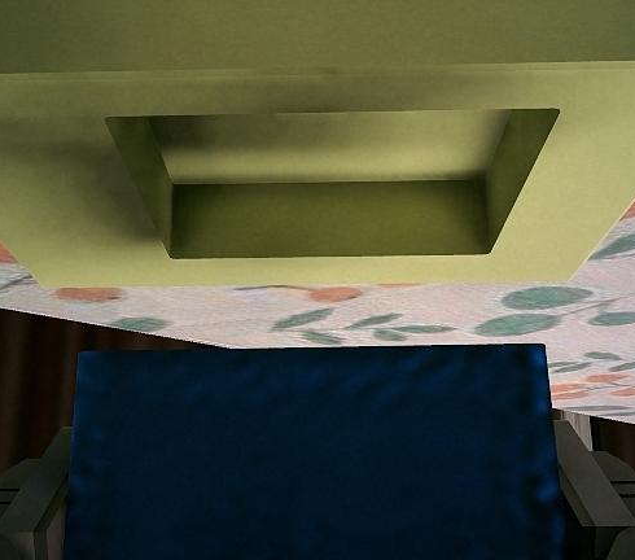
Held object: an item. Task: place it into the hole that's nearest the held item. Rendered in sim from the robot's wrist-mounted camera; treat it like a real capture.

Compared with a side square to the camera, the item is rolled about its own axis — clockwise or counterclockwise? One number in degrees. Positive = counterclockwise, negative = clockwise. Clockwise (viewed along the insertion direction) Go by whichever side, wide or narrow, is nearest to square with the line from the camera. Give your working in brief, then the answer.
Across its leading end, its midline runs from (121, 411) to (507, 405)
Square to the camera, that would run from (120, 411) to (507, 405)
So it's rolled about 1° counterclockwise
So: 1

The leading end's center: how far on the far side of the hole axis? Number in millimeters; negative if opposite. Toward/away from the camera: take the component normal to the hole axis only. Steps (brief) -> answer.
Leading end at (313, 408), hole at (329, 197)
Gap along the axis ≈ 35.8 mm
Pushed straight in, it lands at (311, 204)
Its miss has a component of 6.3 px to the far side
Scale that way ≈ 2.13 px/mm
Offset = 6.3 / 2.13 = 3.0 mm
So: 3.0

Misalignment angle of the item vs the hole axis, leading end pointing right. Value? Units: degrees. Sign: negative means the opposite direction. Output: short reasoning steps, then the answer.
Leading end at (313, 408)
20 mm back along its center line: (315, 533)
If it were straight, that would be at (314, 534)
The difference has a component of 0.8 px right
At about 6.38 px/mm, that's 0.8 / 6.38 = 0.1 mm
Its back end leans asin(0.1 / 20) = 0° that way
So: 0

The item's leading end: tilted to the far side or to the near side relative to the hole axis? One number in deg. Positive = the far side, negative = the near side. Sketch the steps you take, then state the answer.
If it were straight, the item would be seen about 80° from end-on
It's seen about 75° from end-on
Its back end leans 80 - 75 = 5° to the near side, so its leading end points to the far side
So: 5
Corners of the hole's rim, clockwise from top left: (102, 116), (562, 107), (489, 254), (170, 259)
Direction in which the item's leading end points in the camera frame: [-0.01, -0.92, 0.38]
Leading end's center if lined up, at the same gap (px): (333, 405)
